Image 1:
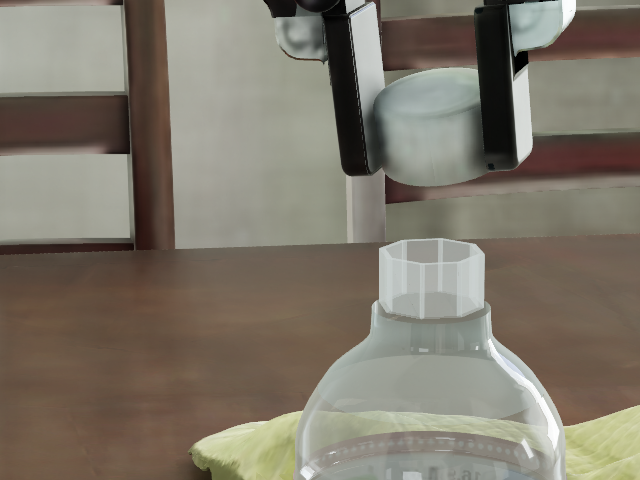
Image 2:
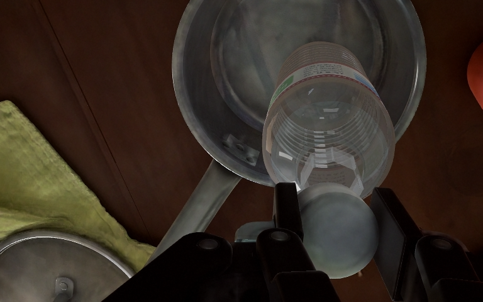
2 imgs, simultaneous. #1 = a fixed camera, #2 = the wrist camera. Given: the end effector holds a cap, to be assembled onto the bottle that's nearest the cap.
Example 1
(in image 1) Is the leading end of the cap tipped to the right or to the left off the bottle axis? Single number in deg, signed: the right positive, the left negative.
8.9
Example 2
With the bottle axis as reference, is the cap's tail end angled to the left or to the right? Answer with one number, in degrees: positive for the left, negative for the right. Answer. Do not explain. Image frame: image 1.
8.9
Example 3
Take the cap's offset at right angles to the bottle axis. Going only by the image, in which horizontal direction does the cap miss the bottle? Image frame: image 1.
Rightward
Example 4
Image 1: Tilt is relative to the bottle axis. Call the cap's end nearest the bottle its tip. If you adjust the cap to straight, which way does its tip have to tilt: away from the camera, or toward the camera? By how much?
Toward the camera, 12.3 degrees
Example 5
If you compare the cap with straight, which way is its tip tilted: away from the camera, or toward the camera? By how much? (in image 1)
Away from the camera, 12.3 degrees
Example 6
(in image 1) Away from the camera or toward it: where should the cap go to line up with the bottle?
Toward it
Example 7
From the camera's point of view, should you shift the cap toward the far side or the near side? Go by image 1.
The near side
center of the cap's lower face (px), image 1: (446, 157)
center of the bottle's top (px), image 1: (431, 251)
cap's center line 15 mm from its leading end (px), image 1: (436, 98)
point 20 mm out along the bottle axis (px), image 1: (432, 166)
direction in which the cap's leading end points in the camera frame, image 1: [0.17, 0.88, 0.44]
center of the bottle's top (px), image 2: (331, 187)
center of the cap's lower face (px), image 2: (326, 223)
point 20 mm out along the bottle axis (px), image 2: (334, 210)
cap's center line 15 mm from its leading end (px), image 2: (334, 235)
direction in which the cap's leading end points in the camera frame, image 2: [0.01, -0.12, 0.99]
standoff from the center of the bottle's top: 21 mm
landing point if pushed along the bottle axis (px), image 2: (324, 197)
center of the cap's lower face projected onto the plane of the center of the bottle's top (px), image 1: (445, 246)
